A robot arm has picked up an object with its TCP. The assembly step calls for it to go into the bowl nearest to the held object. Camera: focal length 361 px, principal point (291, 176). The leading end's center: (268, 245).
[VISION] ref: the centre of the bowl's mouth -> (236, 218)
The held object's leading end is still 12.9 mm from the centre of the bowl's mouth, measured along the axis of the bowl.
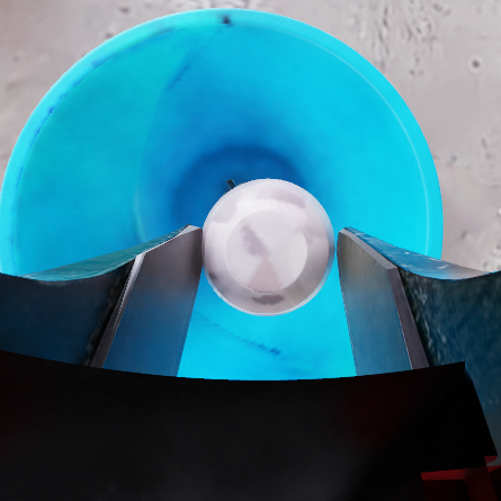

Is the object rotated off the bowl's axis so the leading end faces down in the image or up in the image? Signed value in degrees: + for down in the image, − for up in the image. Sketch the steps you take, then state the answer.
Leading end at (268, 245)
20 mm back along its center line: (266, 250)
If it were straight, that would be at (270, 253)
The difference has a component of 2.6 px up in the image
At about 3.12 px/mm, that's 2.6 / 3.12 = 0.8 mm
Its rear end leans asin(0.8 / 20) = 2° that way, so its leading end points down in the image
=> +2
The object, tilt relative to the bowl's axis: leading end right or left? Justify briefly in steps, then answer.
Leading end at (268, 245)
20 mm back along its center line: (266, 250)
If it were straight, that would be at (270, 253)
The difference has a component of 4.1 px left
At about 3.09 px/mm, that's 4.1 / 3.09 = 1.3 mm
Its rear end leans asin(1.3 / 20) = 4° that way, so its leading end points right
=> Right
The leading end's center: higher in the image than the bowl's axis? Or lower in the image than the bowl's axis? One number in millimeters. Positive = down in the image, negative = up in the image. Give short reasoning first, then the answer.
Leading end at (268, 245), bowl at (236, 218)
Gap along the axis ≈ 12.9 mm
Pushed straight in, it lands at (266, 242)
Its miss has a component of 23.9 px down in the image
Scale that way ≈ 2.44 px/mm
Offset = 23.9 / 2.44 = 9.8 mm
=> +9.8
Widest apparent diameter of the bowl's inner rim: 350 px
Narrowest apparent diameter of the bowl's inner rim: 341 px
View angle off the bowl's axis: 3°
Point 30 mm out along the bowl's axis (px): (232, 222)
